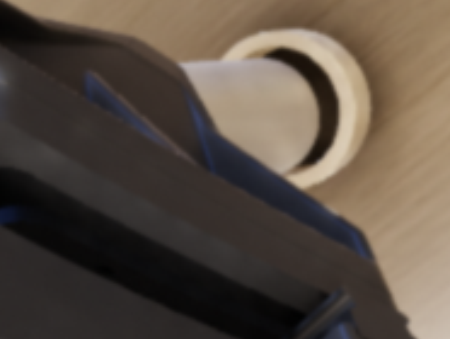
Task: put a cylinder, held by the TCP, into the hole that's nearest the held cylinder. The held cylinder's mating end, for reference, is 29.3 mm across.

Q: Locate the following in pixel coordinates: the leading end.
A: [264, 116]
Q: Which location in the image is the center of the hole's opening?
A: [277, 111]
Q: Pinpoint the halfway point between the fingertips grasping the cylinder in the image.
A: [97, 118]
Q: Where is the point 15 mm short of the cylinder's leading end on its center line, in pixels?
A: [241, 121]
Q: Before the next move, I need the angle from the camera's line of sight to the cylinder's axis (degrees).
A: 22
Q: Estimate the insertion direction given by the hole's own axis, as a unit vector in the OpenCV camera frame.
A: [0.33, 0.05, 0.94]
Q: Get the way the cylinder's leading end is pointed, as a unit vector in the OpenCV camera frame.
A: [0.33, 0.08, 0.94]
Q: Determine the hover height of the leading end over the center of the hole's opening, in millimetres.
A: 1
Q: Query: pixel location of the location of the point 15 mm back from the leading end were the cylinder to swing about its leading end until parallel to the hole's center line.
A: [240, 123]
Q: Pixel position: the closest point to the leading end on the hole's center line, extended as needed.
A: [276, 112]
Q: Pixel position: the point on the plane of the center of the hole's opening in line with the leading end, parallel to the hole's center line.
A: [265, 116]
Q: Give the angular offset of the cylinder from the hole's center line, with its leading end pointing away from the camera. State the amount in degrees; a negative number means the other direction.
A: 1
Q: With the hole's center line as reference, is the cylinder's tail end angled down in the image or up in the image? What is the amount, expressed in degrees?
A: 1° up
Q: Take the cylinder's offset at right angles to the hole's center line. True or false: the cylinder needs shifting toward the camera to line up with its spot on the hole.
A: True
